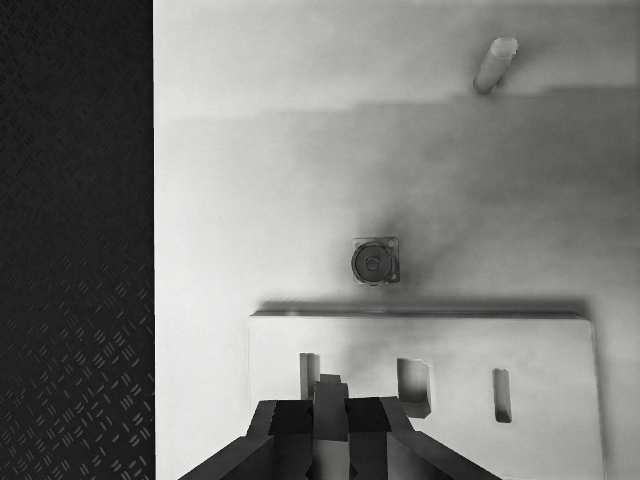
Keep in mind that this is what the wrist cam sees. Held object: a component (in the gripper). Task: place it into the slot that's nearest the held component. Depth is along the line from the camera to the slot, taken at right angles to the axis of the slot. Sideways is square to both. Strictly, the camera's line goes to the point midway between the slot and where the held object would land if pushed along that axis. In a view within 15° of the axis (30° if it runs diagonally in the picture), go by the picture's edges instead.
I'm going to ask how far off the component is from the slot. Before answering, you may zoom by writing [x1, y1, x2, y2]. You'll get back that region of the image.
[260, 280, 460, 480]
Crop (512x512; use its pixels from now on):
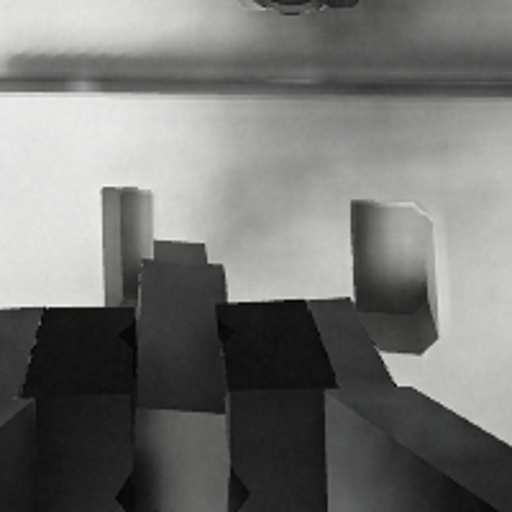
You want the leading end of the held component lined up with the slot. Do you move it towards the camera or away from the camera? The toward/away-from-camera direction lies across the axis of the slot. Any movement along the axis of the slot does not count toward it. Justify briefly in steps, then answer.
Leading end at [174, 314], slot at [128, 259]
Gap along the axis ≈ 14.1 mm
Pushed straight in, it lands at [193, 265]
Its miss has a component of 28.5 px towards the camera
Scale that way ≈ 6.73 px/mm
Offset = 28.5 / 6.73 = 4.2 mm
=> away
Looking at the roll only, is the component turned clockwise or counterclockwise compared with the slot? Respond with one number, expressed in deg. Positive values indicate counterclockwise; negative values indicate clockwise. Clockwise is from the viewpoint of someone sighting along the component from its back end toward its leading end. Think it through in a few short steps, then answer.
Across its leading end, its midline runs from [148, 312] to [200, 316]
Matched to the slot, that would run from [148, 315] to [200, 313]
So it's rolled about 6° clockwise
=> -6
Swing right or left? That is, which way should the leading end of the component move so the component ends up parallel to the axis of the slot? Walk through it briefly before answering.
Leading end at [174, 314]
20 mm back along its center line: [179, 422]
If it were straight, that would be at [135, 416]
The difference has a component of 42.5 px right
At about 10.66 px/mm, that's 42.5 / 10.66 = 4.0 mm
Its back end leans asin(4.0 / 20) = 12° that way, so its leading end points left
=> right
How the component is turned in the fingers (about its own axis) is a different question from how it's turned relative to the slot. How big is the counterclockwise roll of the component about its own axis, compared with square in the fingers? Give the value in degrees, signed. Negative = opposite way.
-6
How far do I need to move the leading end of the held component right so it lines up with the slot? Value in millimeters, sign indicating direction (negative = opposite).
-8.5
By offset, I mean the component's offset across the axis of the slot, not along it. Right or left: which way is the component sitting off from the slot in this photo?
right
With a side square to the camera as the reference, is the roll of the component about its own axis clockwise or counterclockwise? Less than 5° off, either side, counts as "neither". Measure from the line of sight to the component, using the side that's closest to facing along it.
clockwise
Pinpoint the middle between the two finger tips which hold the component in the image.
[176, 360]
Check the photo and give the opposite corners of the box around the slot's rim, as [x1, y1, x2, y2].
[100, 186, 157, 334]
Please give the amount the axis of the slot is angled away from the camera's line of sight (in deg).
27°
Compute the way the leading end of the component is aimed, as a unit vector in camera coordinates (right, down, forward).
[0.00, 0.03, 1.00]
